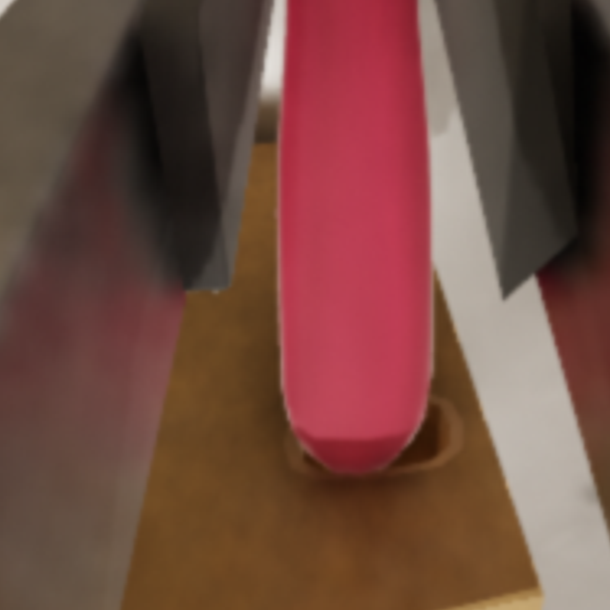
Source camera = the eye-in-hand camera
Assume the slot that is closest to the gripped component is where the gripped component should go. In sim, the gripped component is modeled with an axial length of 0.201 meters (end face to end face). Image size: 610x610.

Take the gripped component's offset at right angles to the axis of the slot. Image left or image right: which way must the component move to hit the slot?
Image right

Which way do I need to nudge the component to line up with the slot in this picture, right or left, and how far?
Right, 2.3 mm

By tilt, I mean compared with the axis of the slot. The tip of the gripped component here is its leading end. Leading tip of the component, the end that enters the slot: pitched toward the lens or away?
Toward the lens

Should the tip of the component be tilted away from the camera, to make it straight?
Yes

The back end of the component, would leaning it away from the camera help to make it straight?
No

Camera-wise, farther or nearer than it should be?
Nearer

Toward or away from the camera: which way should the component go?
Away from the camera

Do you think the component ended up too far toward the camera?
Yes
